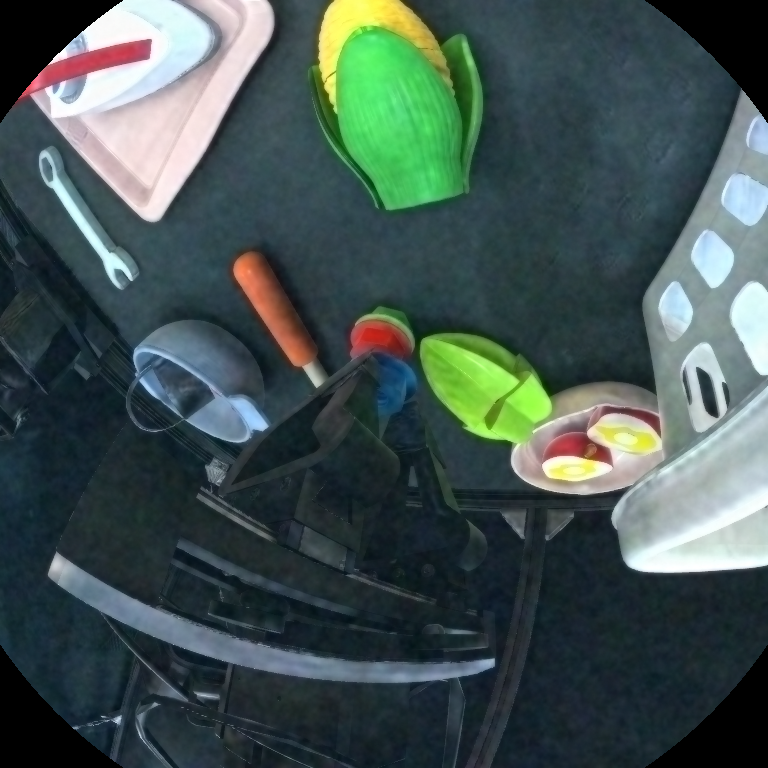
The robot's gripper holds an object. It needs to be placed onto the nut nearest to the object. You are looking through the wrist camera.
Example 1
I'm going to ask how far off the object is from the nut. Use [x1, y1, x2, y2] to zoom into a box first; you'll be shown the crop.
[330, 300, 480, 450]
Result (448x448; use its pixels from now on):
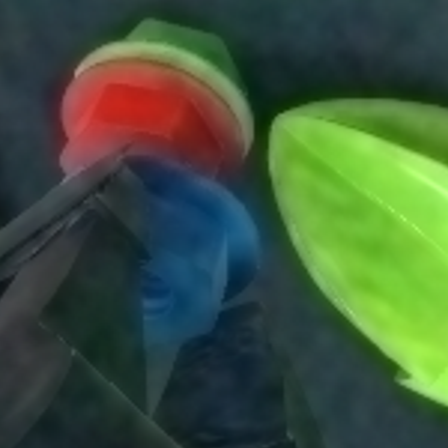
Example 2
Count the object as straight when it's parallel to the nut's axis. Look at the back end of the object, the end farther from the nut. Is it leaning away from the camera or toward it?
Toward it
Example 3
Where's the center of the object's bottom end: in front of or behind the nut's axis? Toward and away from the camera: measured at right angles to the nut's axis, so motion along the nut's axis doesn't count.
In front
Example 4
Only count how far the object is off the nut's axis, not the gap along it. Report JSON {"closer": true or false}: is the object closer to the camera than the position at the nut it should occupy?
{"closer": true}
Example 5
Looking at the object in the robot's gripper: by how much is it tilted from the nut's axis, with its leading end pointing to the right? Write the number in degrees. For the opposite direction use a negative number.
-1
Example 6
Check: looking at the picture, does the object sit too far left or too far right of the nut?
Too far right
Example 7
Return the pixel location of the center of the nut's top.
(132, 179)
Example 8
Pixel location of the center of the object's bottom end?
(156, 231)
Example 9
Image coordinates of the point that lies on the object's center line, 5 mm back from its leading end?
(148, 254)
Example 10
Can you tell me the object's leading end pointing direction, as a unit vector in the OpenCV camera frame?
[0.25, -0.73, 0.64]
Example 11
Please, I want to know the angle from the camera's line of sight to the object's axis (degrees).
49°
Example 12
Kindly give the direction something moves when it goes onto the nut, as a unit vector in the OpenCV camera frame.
[0.28, -0.76, 0.58]
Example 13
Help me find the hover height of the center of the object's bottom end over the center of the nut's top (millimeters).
13.0 mm
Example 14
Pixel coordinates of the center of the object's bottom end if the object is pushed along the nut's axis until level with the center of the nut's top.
(177, 174)
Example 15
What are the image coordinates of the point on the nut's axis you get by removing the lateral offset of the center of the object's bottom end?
(109, 236)
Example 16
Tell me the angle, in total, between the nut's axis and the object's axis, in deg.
4°
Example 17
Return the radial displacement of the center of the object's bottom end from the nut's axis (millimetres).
9.0 mm
